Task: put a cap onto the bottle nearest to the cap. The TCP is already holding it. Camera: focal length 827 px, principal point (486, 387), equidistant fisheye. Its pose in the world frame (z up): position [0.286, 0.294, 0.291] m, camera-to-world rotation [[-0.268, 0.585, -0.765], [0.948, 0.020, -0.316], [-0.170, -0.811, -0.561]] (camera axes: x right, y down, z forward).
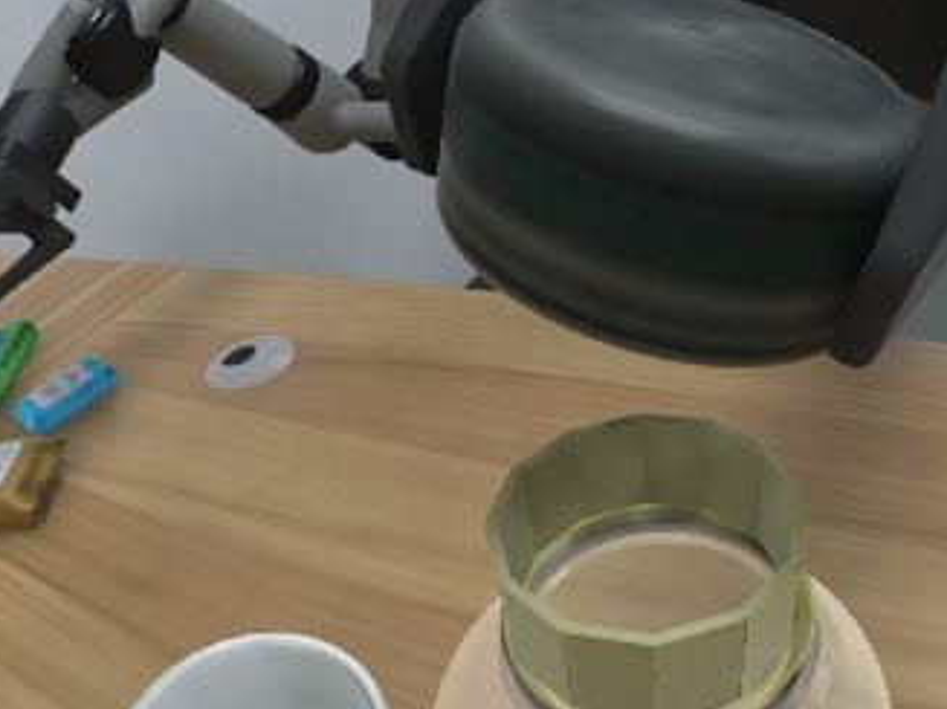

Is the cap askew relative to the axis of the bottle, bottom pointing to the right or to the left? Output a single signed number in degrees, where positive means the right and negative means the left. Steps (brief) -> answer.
Bottom at (661, 220)
10 mm back along its center line: (686, 124)
If it were straight, that would be at (652, 117)
The difference has a component of 33.4 px to the right
At about 11.39 px/mm, that's 33.4 / 11.39 = 2.9 mm
Its tail end leans asin(2.9 / 10) = 17° that way, so its bottom points to the left
=> -17
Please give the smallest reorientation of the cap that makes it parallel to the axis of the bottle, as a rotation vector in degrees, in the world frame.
[18, -4, 0]
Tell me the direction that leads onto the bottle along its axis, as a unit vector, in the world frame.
[0.00, 0.00, -1.00]
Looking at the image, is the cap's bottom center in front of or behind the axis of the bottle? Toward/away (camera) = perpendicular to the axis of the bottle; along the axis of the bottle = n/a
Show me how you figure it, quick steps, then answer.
Bottom at (661, 220), bottle at (647, 513)
Gap along the axis ≈ 31.6 mm
Pushed straight on, it lands at (675, 476)
Its miss has a component of 34.9 px away from the viewer
Scale that way ≈ 6.11 px/mm
Offset = 34.9 / 6.11 = 5.7 mm
=> Behind
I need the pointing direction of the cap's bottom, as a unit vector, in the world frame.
[-0.07, -0.31, -0.95]
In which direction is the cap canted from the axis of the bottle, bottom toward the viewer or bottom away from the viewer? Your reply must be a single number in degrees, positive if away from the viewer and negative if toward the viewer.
7
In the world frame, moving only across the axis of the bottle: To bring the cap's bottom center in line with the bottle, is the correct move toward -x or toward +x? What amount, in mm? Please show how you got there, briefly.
Move to the right ≈ -3.4 mm, along [-0.14, 0.99, 0.00]
Move away from the viewer ≈ -5.7 mm, along [-0.99, -0.14, 0.00]
x: -3.4 × -0.14 + -5.7 × -0.99 = 6.1 mm
=> 6.1 mm +x
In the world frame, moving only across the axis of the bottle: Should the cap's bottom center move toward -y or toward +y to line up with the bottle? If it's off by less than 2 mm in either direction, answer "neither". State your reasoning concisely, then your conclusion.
Move to the right ≈ -3.4 mm, along [-0.14, 0.99, 0.00]
Move away from the viewer ≈ -5.7 mm, along [-0.99, -0.14, 0.00]
y: -3.4 × 0.99 + -5.7 × -0.14 = -2.6 mm
=> -y
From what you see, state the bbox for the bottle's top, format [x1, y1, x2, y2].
[487, 413, 809, 643]
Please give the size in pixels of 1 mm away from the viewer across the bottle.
6.4
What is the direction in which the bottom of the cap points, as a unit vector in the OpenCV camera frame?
[-0.11, 0.72, 0.68]
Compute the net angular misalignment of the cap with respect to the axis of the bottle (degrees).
18
